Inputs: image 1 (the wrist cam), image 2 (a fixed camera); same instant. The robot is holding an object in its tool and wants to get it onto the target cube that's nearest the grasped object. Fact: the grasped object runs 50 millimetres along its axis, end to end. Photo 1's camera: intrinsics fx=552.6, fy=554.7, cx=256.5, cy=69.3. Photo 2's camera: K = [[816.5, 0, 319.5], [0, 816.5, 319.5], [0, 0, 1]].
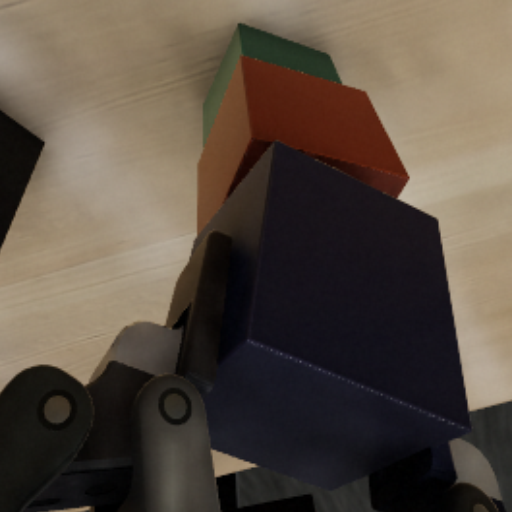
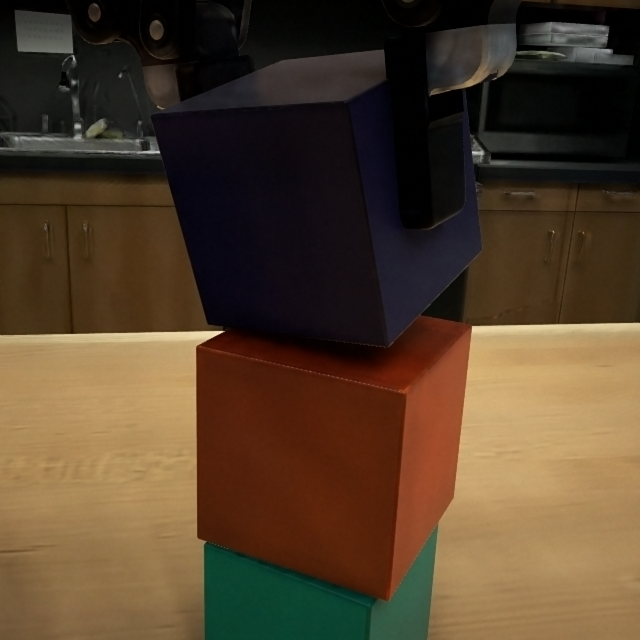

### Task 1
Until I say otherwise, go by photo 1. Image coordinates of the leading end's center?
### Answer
(308, 229)
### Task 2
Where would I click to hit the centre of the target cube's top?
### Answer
(300, 223)
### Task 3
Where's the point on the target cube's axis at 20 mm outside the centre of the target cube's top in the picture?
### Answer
(312, 277)
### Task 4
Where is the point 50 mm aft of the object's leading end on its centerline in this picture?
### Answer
(294, 428)
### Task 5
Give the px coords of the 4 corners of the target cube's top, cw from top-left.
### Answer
(251, 136), (412, 178), (341, 294), (194, 266)
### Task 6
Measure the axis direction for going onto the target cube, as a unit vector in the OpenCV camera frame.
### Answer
[-0.09, -0.47, 0.88]
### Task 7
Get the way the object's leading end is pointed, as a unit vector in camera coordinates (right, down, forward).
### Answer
[0.13, -0.59, 0.79]
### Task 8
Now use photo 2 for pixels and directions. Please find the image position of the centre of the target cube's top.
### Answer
(342, 333)
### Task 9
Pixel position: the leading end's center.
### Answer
(348, 287)
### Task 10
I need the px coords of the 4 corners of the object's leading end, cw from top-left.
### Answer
(206, 325), (318, 243), (483, 251), (388, 349)
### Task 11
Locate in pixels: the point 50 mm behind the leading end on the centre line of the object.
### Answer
(307, 77)
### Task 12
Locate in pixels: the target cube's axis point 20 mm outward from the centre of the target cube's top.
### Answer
(347, 251)
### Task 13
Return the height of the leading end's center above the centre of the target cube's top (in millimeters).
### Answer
9.4 mm
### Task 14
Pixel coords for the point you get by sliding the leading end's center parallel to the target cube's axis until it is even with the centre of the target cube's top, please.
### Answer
(345, 324)
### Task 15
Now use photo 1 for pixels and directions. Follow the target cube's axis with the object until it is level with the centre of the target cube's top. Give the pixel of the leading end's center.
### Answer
(303, 205)
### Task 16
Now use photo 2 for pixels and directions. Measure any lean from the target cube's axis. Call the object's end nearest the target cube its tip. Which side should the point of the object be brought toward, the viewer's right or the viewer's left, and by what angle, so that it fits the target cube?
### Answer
The viewer's left, 13°
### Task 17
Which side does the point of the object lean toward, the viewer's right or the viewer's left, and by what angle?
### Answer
The viewer's right, 13°
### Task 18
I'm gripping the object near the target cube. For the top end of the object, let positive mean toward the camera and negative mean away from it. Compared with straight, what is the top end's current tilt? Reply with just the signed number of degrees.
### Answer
8
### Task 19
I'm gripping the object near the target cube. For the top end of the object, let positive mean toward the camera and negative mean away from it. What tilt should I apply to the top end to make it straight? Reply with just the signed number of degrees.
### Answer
-8
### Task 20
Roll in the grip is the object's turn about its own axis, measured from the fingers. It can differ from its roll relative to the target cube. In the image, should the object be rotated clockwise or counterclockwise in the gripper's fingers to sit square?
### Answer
counterclockwise
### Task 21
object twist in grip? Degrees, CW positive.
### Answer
+2°
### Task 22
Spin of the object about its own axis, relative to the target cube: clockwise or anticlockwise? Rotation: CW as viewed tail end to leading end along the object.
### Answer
Clockwise
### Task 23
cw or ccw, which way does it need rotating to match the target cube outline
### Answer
ccw
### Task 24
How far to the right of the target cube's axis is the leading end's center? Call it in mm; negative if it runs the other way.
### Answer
0.7
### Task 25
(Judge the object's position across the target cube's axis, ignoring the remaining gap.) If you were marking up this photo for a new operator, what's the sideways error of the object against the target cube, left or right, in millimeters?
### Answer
Right, 0.7 mm
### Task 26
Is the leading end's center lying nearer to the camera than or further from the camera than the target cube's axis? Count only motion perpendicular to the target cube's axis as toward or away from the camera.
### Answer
Further
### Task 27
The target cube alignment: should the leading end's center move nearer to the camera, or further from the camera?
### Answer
Nearer
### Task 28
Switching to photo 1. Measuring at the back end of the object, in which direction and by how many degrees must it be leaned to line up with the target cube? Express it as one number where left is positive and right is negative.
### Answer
-14°
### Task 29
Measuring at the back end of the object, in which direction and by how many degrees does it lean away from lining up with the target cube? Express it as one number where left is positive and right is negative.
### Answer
+14°
